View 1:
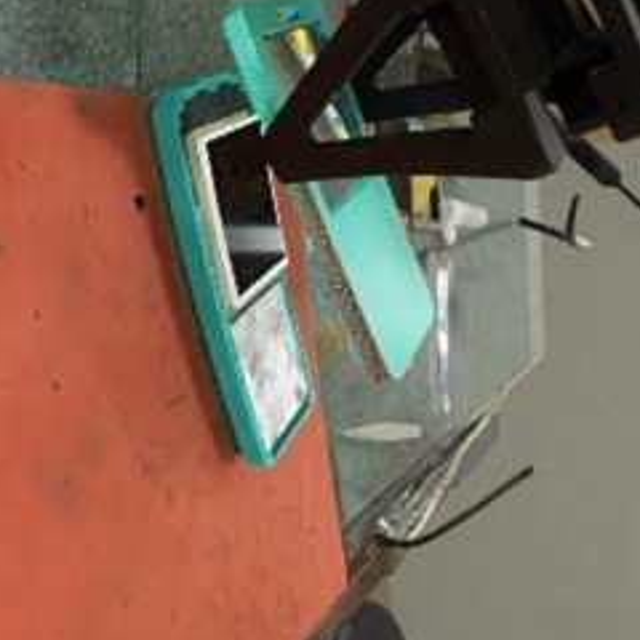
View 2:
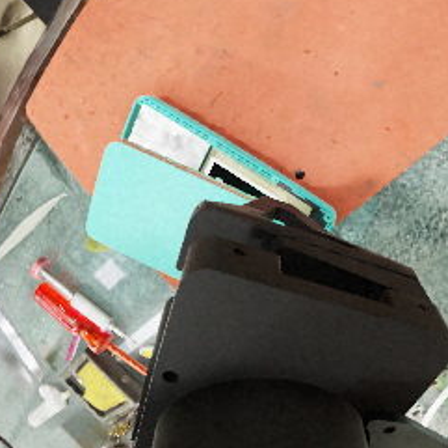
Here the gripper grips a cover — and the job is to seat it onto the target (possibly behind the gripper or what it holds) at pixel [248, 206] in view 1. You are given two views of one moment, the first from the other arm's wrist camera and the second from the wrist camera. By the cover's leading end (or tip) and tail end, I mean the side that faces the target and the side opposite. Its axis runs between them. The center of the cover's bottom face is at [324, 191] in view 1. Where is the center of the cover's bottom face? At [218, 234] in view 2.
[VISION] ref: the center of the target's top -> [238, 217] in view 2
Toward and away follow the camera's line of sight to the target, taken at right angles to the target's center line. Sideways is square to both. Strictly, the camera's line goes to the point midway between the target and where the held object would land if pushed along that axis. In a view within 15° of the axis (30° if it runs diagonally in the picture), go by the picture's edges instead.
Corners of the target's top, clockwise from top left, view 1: [200, 138], [261, 113], [289, 263], [239, 308]
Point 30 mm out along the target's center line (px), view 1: [335, 189]
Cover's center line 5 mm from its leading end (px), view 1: [338, 186]
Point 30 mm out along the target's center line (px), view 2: [214, 237]
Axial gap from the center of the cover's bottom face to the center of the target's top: 26.9 mm
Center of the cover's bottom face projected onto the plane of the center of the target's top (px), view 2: [239, 215]
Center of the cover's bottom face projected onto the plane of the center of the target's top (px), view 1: [247, 206]

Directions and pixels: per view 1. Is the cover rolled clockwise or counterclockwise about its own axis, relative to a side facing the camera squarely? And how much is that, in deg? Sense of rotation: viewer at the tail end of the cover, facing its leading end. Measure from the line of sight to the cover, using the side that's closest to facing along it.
Counterclockwise, 10°

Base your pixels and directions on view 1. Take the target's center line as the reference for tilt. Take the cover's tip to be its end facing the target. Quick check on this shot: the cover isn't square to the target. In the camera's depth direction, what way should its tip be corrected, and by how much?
Toward the camera, 4°

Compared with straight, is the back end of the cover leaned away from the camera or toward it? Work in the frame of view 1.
Toward the camera

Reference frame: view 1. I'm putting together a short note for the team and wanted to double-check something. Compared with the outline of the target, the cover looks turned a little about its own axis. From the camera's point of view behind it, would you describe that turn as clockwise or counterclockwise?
Counterclockwise

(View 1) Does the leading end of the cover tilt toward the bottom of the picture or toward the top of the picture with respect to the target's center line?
Down

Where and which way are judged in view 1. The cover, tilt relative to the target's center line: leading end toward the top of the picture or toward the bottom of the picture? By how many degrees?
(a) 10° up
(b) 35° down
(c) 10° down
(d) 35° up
c

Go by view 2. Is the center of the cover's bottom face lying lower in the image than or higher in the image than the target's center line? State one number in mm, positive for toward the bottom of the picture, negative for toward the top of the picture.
-0.7

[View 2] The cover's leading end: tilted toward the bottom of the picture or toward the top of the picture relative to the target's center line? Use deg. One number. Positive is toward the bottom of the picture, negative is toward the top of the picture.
-3
